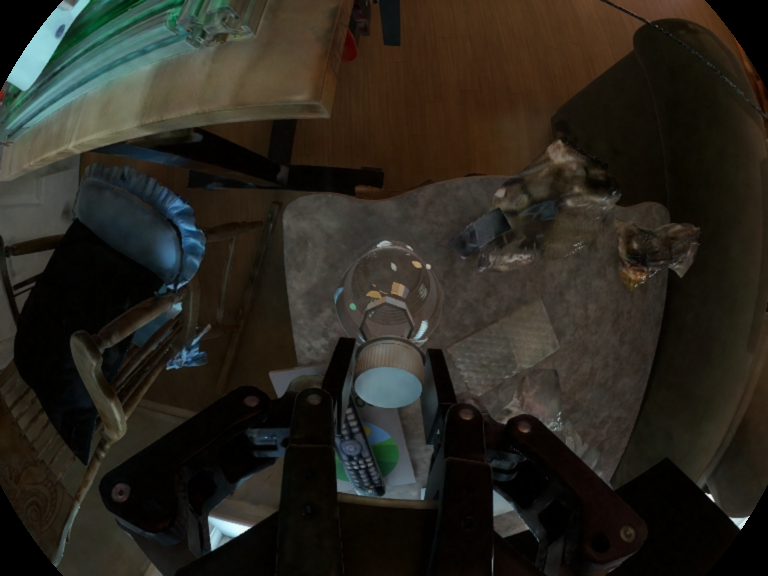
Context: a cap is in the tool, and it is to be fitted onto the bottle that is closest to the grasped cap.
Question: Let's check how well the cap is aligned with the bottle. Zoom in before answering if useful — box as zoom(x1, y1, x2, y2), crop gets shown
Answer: zoom(290, 260, 470, 440)
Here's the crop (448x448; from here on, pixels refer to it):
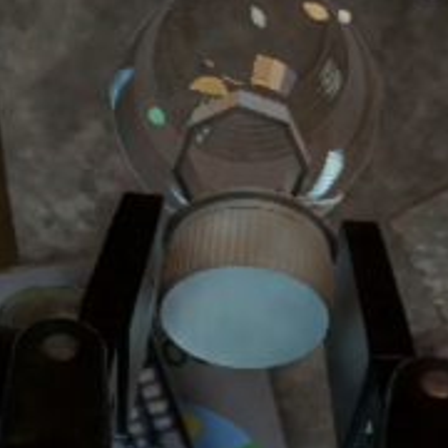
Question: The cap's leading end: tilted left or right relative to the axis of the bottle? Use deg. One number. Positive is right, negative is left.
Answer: 0.6
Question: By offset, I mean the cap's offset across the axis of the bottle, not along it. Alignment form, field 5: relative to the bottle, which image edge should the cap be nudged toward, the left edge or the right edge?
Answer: Left edge
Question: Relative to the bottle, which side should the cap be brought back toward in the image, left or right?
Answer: Left
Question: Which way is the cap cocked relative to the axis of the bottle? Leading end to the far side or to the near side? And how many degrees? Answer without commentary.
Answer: Near side, 21.4°
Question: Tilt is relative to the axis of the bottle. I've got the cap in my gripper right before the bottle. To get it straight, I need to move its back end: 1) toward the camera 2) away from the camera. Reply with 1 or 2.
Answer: 1
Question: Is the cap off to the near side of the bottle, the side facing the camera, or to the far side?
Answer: far
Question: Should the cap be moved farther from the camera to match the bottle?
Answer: No
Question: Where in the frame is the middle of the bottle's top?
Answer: (240, 170)
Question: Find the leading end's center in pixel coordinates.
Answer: (249, 251)
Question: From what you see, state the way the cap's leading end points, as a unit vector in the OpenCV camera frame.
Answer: [0.07, -0.54, 0.84]
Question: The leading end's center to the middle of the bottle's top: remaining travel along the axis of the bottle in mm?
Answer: 8.2 mm
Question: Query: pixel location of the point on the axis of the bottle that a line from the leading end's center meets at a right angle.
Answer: (238, 186)
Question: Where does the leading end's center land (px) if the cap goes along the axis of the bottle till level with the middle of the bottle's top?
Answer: (250, 232)
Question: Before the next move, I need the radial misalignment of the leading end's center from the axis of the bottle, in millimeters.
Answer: 12.1 mm
